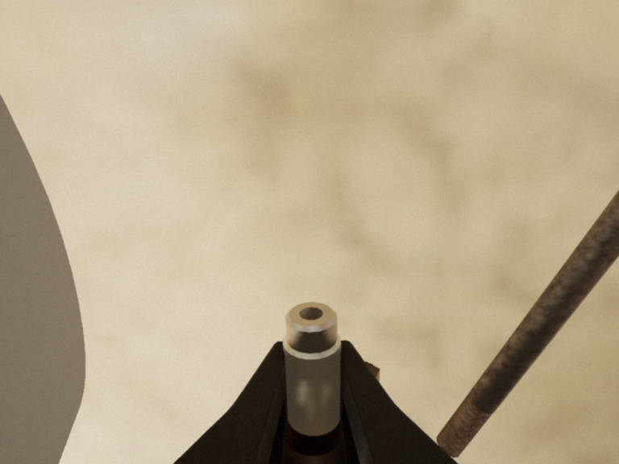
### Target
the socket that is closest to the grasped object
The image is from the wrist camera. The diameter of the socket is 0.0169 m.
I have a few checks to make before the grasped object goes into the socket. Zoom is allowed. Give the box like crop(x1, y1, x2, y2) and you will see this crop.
crop(160, 204, 420, 464)
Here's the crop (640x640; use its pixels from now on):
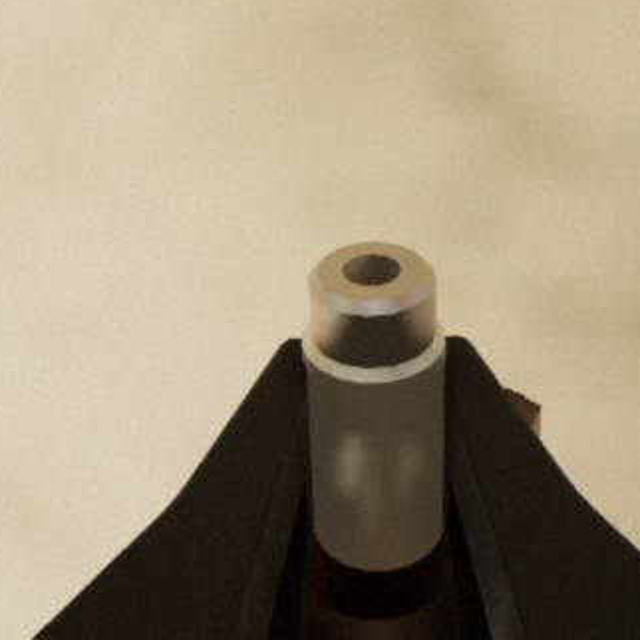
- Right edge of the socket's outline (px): [452, 552]
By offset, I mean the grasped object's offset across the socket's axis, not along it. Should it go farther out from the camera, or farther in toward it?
Farther in toward the camera, 2 mm.
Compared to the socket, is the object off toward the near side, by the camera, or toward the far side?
Toward the far side, 2 mm.
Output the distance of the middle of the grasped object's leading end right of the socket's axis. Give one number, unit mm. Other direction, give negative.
0
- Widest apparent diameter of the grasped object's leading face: 123 px
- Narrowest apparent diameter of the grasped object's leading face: 98 px
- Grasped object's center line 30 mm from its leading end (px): [372, 303]
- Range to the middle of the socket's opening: 11.8 cm
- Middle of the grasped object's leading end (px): [379, 529]
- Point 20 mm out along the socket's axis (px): [374, 406]
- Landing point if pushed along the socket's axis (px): [379, 537]
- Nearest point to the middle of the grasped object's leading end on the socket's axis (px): [376, 544]
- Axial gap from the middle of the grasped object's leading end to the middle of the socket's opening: 1 mm
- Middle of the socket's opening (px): [376, 552]
